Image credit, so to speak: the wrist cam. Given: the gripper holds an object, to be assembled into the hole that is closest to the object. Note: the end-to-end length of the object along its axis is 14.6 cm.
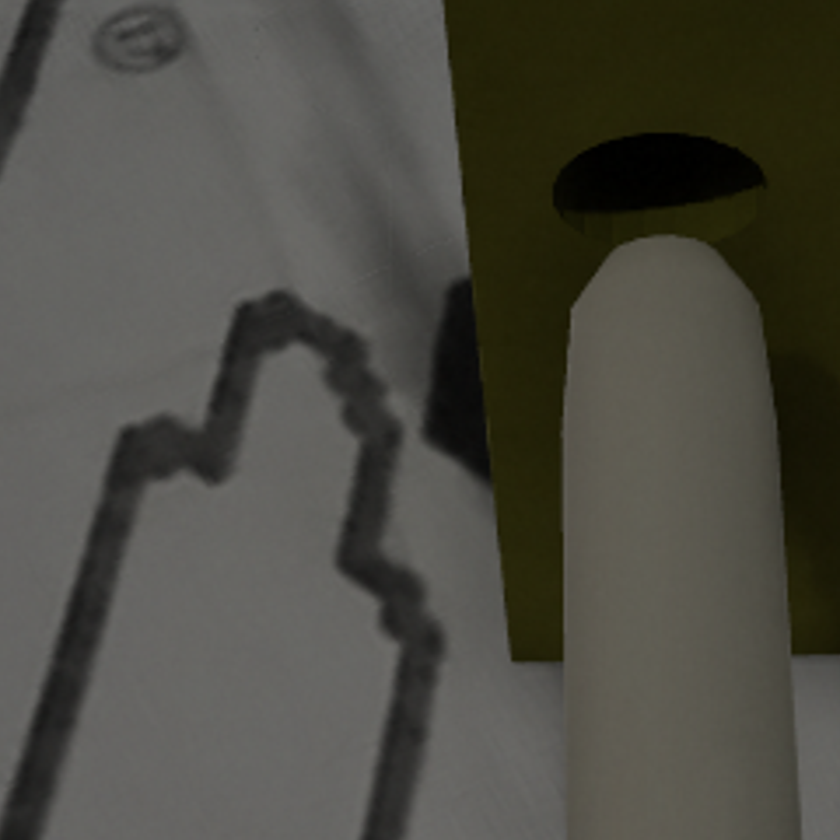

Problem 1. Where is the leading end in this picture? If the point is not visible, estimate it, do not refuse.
(663, 263)

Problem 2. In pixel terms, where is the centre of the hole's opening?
(660, 193)

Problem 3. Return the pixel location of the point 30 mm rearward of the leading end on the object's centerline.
(679, 686)

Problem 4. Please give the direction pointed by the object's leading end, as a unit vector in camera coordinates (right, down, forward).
[-0.03, -0.82, 0.57]

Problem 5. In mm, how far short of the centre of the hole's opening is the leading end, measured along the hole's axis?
8.6 mm

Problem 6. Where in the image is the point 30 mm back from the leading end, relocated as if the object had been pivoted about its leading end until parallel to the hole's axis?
(678, 690)

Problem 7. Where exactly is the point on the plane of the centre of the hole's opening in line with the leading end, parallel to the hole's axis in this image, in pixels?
(659, 158)

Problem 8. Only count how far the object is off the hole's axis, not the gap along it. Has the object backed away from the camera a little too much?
No

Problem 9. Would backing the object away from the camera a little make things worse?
No
